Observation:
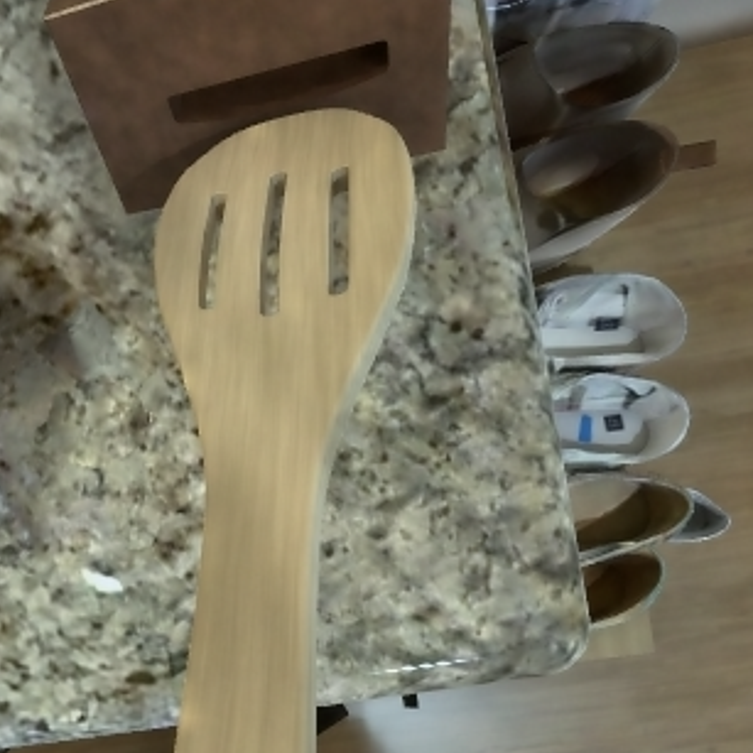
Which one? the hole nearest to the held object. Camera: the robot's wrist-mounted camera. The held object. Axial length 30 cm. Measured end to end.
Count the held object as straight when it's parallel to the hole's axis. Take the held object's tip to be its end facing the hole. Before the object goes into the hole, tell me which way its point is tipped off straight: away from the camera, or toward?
Away
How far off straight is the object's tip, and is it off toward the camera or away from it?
4°, away from the camera
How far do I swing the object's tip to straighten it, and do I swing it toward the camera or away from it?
4°, toward the camera
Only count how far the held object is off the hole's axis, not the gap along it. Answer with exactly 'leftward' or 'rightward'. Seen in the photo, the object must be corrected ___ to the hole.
leftward
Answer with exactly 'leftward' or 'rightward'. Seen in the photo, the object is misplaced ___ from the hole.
rightward
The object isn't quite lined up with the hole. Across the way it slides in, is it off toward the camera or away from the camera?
away
